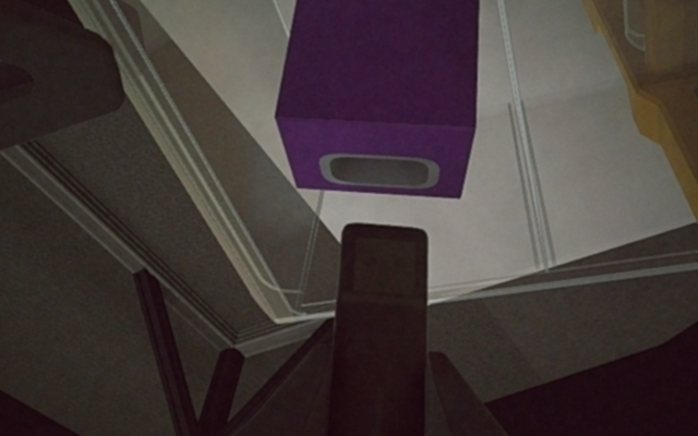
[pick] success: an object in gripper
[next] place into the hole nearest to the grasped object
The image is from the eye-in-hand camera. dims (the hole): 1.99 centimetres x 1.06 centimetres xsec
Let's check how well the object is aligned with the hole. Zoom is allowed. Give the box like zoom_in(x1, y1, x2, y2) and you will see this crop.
zoom_in(200, 26, 610, 436)
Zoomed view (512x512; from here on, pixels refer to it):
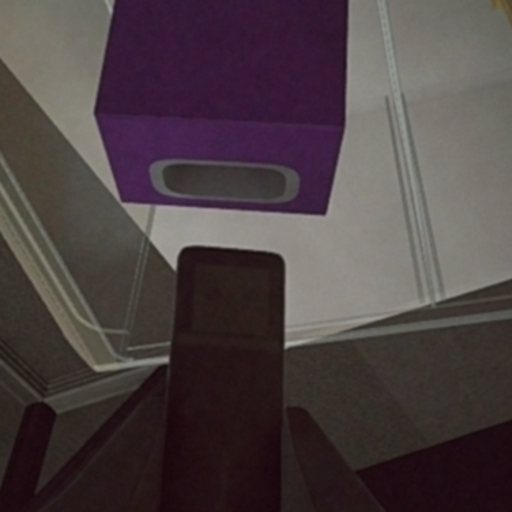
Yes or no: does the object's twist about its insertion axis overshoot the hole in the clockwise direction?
Yes
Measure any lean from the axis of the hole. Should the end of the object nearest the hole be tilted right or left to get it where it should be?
right
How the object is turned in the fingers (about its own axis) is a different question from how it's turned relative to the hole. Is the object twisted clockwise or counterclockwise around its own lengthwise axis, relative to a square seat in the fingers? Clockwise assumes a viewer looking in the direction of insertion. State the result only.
Clockwise
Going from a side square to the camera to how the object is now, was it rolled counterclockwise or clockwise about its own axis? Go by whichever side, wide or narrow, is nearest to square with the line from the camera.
Clockwise
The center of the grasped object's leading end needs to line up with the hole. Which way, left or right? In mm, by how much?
Left, 2 mm
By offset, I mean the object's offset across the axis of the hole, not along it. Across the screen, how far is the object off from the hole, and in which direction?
2 mm to the right
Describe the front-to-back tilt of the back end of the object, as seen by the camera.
Leaning toward the camera
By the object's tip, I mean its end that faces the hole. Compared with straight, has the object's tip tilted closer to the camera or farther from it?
Farther from the camera.
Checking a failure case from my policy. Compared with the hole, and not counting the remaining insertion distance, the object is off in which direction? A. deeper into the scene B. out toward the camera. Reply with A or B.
A
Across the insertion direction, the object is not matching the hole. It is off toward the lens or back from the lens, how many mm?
Back from the lens, 12 mm.
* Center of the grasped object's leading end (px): (230, 257)
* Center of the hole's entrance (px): (224, 181)
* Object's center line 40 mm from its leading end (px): (220, 500)
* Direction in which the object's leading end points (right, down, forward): [0.07, -0.88, 0.47]
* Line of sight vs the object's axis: 62.8 degrees
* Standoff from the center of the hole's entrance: 8 mm
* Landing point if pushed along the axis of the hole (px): (234, 215)
